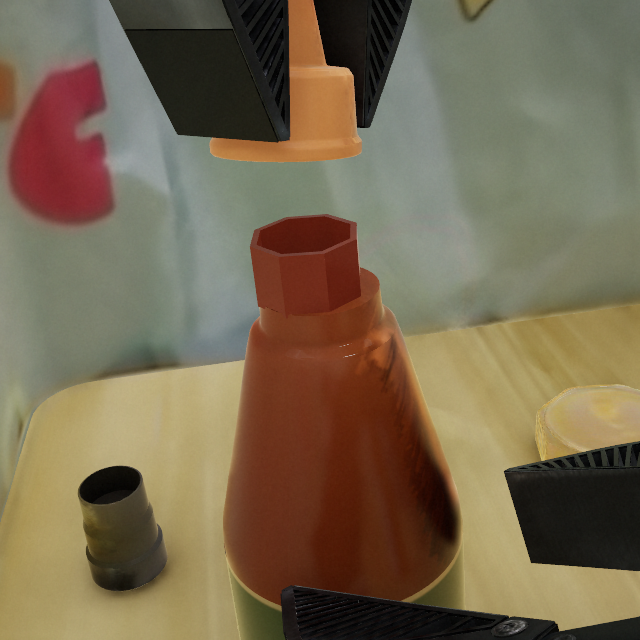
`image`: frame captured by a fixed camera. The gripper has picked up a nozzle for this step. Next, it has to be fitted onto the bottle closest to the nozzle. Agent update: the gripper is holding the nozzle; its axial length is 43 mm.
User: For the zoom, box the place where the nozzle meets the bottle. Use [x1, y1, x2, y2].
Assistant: [150, 30, 400, 280]
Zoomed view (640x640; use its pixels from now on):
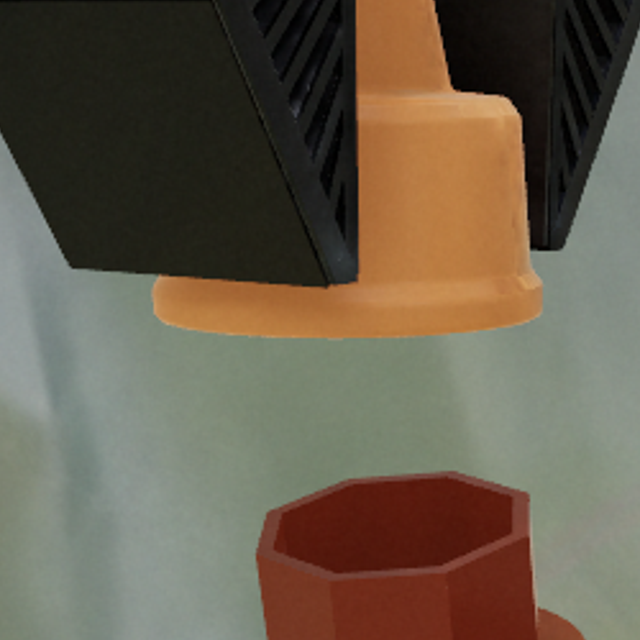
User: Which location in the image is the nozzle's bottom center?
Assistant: (349, 315)
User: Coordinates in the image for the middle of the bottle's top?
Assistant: (394, 523)
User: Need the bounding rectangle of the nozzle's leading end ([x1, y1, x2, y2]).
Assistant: [154, 295, 543, 339]
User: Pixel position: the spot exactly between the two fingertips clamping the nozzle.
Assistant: (326, 256)
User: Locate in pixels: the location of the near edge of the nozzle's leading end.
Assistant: (354, 339)
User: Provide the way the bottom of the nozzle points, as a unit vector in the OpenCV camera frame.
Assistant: [0.00, 0.96, 0.29]
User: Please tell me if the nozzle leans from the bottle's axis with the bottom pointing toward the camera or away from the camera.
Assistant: Toward
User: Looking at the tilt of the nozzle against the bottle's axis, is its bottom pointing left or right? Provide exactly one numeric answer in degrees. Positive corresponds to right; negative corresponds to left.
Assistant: -5
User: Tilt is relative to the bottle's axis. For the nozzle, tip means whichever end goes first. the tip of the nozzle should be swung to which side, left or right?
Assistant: right
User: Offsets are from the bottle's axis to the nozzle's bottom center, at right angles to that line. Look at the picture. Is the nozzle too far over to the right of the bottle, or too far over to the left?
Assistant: left
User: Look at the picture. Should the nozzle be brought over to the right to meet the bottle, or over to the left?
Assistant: right
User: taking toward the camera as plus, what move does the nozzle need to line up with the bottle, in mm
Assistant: +1.4 mm
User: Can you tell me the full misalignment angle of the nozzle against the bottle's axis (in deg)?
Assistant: 11°
